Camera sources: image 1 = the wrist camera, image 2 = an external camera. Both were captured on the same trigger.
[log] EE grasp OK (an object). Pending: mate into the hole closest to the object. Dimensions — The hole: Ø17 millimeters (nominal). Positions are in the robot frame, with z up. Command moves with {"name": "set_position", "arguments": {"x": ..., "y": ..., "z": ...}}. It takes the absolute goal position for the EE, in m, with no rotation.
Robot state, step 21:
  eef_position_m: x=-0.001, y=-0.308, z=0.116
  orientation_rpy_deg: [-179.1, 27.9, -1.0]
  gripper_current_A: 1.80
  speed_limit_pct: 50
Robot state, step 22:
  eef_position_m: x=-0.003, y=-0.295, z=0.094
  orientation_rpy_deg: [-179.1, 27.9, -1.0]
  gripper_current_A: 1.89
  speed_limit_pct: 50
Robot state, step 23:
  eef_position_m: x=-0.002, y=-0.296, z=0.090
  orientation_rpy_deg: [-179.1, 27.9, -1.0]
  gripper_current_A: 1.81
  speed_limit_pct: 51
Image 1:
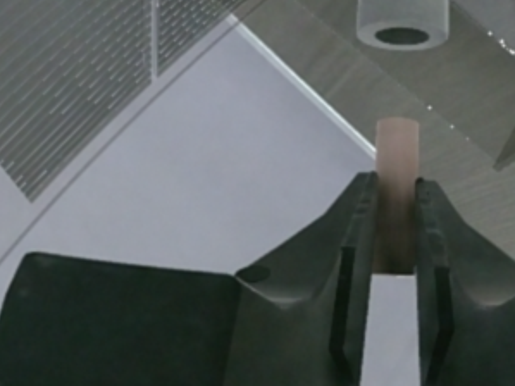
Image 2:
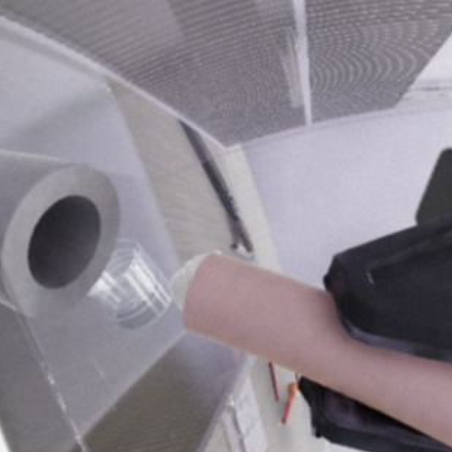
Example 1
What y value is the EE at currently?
-0.296
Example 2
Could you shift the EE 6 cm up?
{"name": "set_position", "arguments": {"x": -0.002, "y": -0.296, "z": 0.150}}
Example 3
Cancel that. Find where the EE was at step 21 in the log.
x=-0.001, y=-0.308, z=0.116
